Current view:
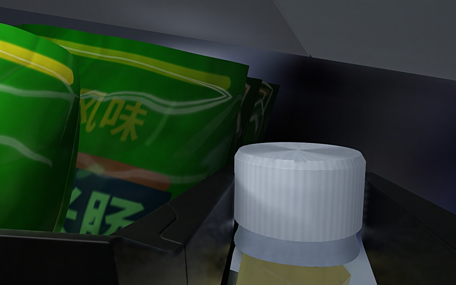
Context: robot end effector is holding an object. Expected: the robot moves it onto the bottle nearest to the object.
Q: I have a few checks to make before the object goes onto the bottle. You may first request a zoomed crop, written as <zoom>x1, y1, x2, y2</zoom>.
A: <zoom>200, 55, 430, 285</zoom>
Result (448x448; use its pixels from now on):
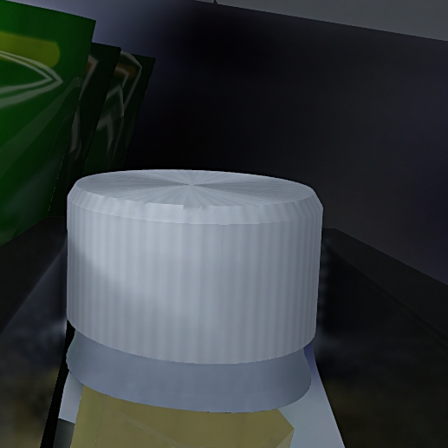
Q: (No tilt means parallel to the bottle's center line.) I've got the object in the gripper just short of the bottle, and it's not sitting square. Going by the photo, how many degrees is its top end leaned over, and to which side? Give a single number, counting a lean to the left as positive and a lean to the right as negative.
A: 11°
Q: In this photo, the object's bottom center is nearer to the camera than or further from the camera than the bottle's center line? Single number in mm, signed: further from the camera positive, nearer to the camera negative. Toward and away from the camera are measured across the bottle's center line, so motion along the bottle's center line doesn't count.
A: +2.3
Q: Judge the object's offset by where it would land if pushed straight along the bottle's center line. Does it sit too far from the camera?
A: Yes.
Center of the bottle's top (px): [187, 396]
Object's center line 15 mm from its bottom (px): [188, 259]
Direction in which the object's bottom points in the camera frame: [-0.01, 0.99, 0.13]
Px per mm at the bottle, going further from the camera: 2.9
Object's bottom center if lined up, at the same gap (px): [195, 363]
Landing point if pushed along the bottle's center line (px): [177, 386]
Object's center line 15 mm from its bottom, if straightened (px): [207, 262]
